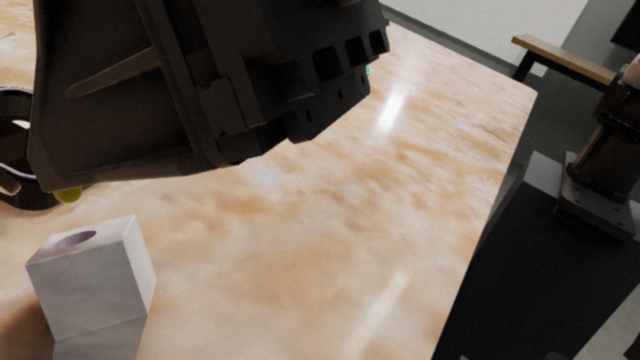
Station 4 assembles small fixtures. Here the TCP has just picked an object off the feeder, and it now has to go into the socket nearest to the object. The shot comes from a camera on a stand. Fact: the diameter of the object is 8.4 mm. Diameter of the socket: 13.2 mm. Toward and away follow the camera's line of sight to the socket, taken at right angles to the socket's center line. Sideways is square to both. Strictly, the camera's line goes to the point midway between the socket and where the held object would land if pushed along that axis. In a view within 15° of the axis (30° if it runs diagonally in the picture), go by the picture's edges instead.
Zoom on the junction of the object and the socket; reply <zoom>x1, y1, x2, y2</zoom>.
<zoom>50, 160, 160, 270</zoom>
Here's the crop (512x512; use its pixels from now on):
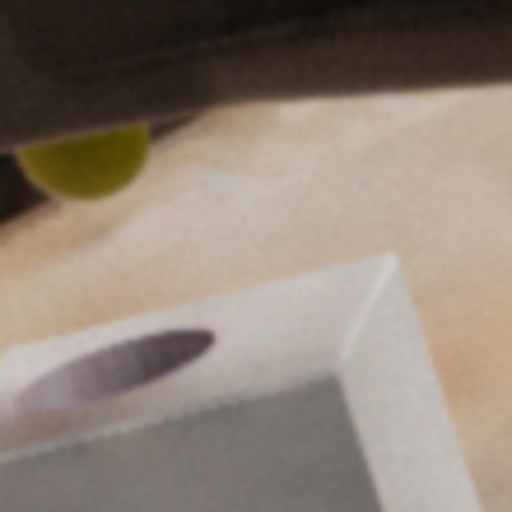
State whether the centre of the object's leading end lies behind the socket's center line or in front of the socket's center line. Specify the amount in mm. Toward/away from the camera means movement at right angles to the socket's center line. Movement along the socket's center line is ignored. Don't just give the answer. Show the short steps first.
Leading end at x=105, y=197, socket at x=116, y=368
Gap along the axis ≈ 13.2 mm
Pushed straight in, it lands at x=170, y=377
Its miss has a component of 26.4 px toward the viewer
Scale that way ≈ 3.79 px/mm
Offset = 26.4 / 3.79 = 7.0 mm
=> 7.0 mm in front
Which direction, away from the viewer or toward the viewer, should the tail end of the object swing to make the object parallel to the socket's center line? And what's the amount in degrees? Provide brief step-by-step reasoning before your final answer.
If it were straight, the object would be seen about 79° from end-on
It's seen about 78° from end-on
Its tail end leans 79 - 78 = 1° toward the viewer, so its leading end points away from the viewer
=> 1° away
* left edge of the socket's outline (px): x=14, y=403
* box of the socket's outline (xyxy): [14, 328, 215, 410]
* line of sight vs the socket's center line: 75°
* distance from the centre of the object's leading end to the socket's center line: 7.6 mm
